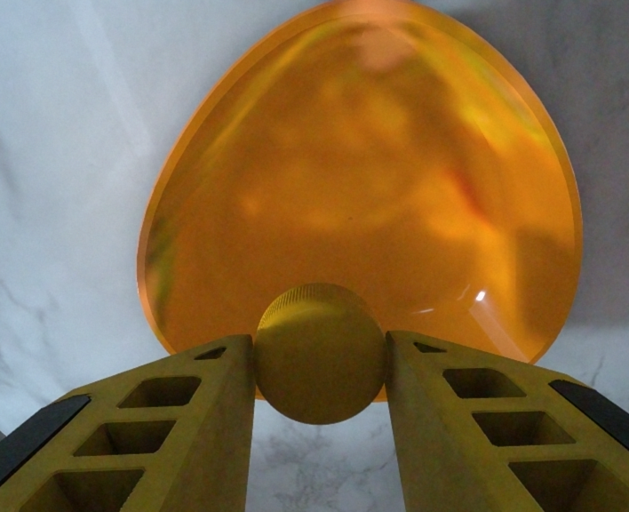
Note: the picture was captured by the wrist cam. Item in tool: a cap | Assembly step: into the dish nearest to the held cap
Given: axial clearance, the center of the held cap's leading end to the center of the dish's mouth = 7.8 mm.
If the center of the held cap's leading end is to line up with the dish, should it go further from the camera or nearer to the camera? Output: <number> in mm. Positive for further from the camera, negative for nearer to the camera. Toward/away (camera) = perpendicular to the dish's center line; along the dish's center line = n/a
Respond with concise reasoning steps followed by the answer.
Leading end at (319, 343), dish at (368, 282)
Gap along the axis ≈ 7.8 mm
Pushed straight in, it lands at (319, 320)
Its miss has a component of 33.3 px further from the camera
Scale that way ≈ 3.06 px/mm
Offset = 33.3 / 3.06 = 10.9 mm
Answer: -10.9

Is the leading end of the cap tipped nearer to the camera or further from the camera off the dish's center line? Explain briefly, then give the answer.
If it were straight, the cap would be seen about 47° from end-on
It's seen about 23° from end-on
Its rear end leans 47 - 23 = 24° nearer to the camera, so its leading end points further from the camera
Answer: Further

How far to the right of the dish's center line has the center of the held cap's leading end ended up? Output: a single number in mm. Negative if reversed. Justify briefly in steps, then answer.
Leading end at (319, 343), dish at (368, 282)
Gap along the axis ≈ 7.8 mm
Pushed straight in, it lands at (319, 320)
Its miss has a component of 52.6 px to the left
Scale that way ≈ 4.04 px/mm
Offset = 52.6 / 4.04 = 13.0 mm
Answer: -13.0

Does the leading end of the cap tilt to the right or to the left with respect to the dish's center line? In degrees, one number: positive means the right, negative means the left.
-3

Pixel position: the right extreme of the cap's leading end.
(382, 336)

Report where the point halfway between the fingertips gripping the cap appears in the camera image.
(319, 340)

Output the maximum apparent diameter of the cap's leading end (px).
126

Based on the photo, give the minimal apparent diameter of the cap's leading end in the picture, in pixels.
118

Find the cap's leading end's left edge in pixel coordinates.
(256, 349)

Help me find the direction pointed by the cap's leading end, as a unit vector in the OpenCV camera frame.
[-0.02, -0.19, 0.98]

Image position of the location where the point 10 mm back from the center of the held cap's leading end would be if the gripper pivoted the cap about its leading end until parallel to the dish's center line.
(320, 376)
